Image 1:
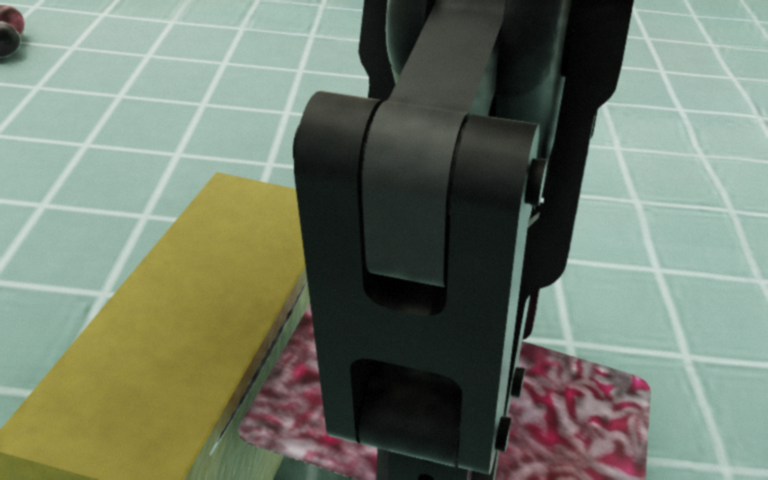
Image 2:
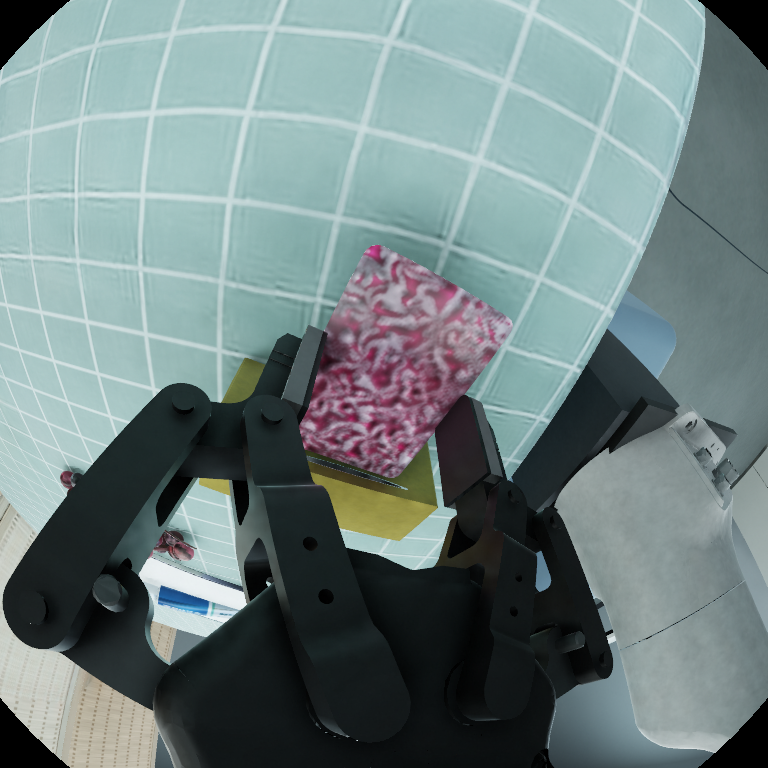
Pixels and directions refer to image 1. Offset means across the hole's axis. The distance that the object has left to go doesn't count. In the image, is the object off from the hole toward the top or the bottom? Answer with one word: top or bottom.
top
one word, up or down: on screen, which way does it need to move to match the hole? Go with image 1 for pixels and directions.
down
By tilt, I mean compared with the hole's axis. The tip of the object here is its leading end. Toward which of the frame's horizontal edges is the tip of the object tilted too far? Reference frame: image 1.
Toward the top edge
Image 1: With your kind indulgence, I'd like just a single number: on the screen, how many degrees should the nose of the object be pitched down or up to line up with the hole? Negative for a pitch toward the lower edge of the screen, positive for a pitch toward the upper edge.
-4°
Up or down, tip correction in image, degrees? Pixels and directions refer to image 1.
Down 4°
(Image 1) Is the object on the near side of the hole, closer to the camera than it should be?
No
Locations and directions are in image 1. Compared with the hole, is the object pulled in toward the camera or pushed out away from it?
Pushed out
